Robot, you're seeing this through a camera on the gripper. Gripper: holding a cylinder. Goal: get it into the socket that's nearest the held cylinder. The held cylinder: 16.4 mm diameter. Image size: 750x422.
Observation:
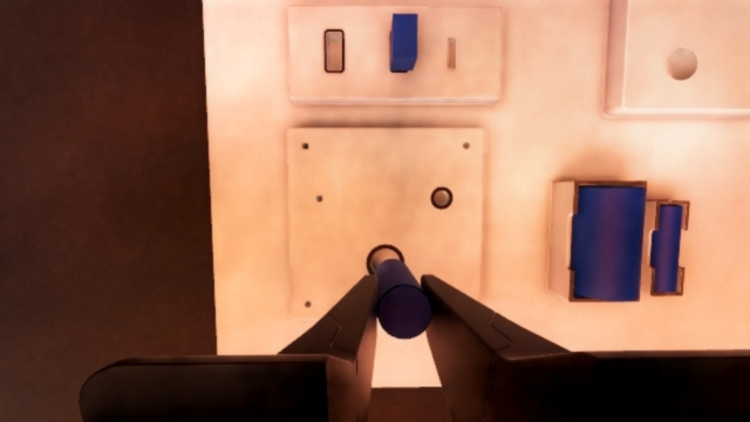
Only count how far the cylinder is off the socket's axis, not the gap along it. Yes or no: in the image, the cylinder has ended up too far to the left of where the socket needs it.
No

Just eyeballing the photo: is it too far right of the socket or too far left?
It's too far right.

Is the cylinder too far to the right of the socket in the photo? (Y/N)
Y

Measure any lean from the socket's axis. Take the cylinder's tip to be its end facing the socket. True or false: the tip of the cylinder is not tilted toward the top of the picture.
True

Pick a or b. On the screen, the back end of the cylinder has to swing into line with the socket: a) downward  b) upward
a

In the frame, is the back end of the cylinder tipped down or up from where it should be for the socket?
up

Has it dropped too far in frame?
No

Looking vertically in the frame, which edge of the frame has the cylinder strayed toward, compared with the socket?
The top edge
